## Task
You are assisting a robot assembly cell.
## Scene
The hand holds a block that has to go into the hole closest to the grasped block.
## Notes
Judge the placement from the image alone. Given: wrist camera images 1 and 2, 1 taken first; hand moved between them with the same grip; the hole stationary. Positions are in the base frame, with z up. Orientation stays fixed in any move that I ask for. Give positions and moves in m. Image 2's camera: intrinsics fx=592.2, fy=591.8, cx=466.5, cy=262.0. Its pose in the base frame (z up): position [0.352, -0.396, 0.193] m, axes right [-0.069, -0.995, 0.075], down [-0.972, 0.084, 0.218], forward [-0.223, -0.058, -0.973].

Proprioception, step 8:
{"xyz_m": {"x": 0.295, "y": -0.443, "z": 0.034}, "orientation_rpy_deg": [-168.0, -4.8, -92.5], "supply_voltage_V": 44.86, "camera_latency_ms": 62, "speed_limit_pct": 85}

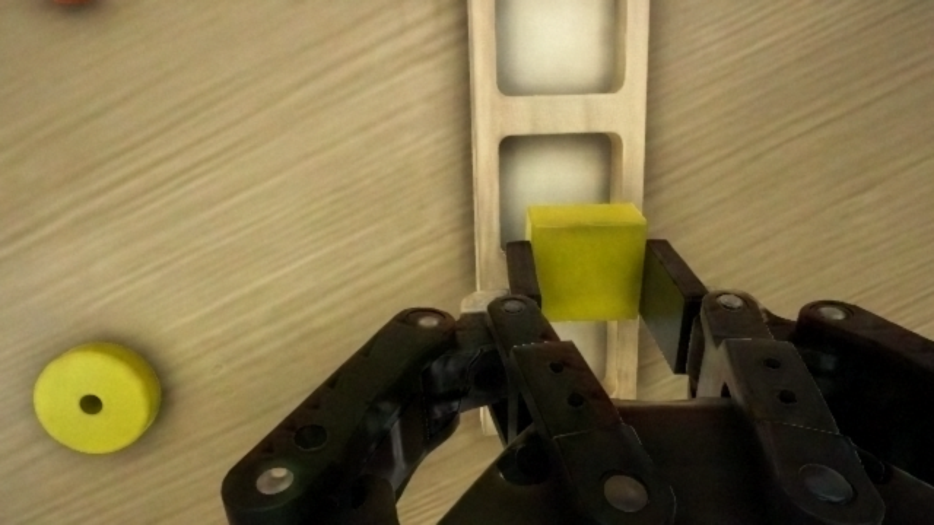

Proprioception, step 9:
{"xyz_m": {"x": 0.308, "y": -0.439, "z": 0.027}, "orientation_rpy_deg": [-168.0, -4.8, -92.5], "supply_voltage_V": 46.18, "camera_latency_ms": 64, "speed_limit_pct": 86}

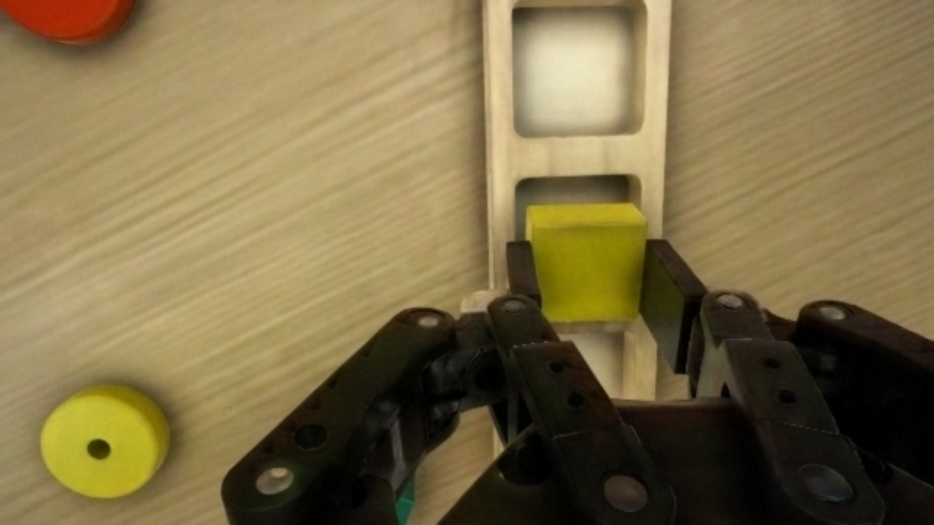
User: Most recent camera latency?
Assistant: 64 ms
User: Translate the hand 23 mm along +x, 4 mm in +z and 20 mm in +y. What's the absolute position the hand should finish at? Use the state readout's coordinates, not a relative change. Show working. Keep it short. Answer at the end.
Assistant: Now at {"x": 0.308, "y": -0.439, "z": 0.027}
Move by {"x": 0.023, "y": 0.020, "z": 0.004}
x: 0.308 + 0.023 = 0.331
y: -0.439 + 0.020 = -0.419
z: 0.027 + 0.004 = 0.031
Answer: {"x": 0.331, "y": -0.419, "z": 0.031}
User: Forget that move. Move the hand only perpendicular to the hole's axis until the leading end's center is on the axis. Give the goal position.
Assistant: {"x": 0.311, "y": -0.440, "z": 0.027}
